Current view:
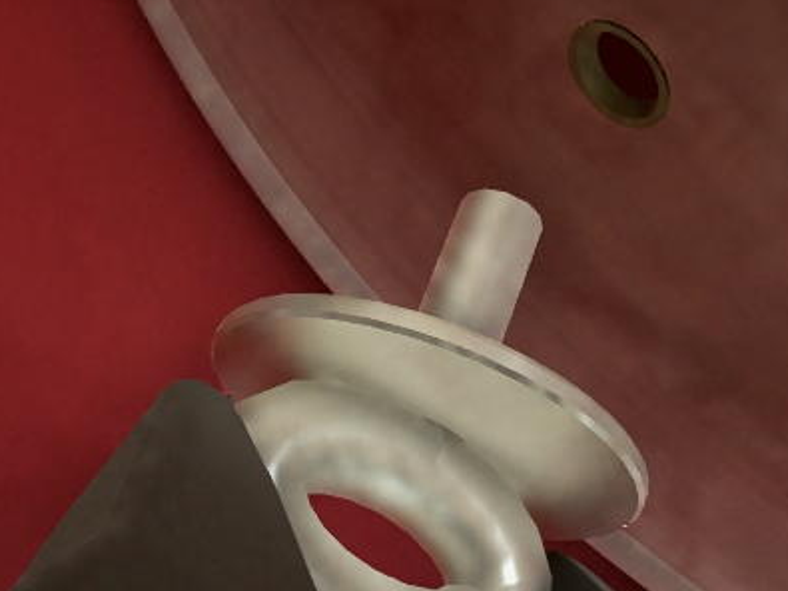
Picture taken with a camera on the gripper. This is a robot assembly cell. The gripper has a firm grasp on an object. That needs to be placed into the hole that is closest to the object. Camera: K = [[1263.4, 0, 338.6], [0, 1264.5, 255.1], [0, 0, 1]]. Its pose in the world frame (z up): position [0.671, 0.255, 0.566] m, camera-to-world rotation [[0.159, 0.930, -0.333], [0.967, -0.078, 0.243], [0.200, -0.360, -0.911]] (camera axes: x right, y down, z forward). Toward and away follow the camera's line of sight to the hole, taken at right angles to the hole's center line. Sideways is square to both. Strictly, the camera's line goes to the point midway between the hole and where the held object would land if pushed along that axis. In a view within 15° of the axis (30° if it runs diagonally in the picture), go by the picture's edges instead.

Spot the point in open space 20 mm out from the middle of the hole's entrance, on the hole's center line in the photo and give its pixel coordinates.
x=397, y=260
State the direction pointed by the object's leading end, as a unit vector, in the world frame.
[-0.85, 0.52, -0.05]
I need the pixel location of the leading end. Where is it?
x=501, y=214
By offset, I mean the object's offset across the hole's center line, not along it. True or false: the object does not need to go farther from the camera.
True
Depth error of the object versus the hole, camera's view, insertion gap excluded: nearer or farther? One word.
farther
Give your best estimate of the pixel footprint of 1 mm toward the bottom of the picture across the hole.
15.6
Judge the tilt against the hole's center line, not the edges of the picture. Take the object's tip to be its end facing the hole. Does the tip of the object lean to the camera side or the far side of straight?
It leans to the far side, by 5.8°.
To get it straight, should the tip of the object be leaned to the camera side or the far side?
Lean it 5.8° to the camera side.
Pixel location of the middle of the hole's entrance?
x=615, y=77
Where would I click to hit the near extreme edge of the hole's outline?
x=639, y=55
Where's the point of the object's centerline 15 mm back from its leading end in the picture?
x=426, y=413
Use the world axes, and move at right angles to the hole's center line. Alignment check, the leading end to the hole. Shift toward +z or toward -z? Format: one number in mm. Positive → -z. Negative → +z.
-6.6
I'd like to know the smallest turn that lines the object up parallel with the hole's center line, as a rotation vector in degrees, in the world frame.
[2, 2, -25]
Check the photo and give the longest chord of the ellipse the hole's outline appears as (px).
98
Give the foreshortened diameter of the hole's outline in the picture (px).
60
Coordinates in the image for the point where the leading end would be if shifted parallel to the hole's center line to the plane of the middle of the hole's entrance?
x=590, y=137
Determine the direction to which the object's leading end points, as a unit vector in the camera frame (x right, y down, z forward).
[0.36, -0.81, 0.45]
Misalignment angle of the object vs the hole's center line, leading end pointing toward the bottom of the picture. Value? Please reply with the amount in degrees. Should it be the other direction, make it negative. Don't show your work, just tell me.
-24.1
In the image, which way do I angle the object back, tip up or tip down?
Tip down
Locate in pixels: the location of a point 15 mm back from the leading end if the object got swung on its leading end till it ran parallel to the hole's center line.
x=338, y=355
